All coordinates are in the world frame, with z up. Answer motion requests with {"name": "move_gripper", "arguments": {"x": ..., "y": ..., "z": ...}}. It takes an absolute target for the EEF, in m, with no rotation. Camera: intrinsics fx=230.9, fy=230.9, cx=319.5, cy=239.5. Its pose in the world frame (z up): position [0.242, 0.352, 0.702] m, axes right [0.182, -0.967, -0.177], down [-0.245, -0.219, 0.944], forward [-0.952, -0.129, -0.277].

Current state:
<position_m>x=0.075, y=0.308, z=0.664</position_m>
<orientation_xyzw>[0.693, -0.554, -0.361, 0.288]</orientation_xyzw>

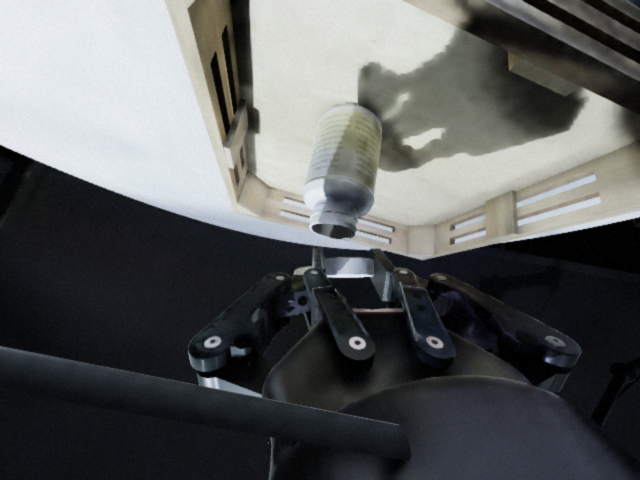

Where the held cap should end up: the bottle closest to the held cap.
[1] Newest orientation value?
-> [0.693, -0.554, -0.361, 0.288]

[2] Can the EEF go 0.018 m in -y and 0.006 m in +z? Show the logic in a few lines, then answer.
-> Now at x=0.075, y=0.308, z=0.664
Move by x=0.000, y=-0.018, z=0.006
x: 0.075 + 0.000 = 0.075
y: 0.308 - 0.018 = 0.290
z: 0.664 + 0.006 = 0.670
=> {"name": "move_gripper", "arguments": {"x": 0.075, "y": 0.290, "z": 0.670}}
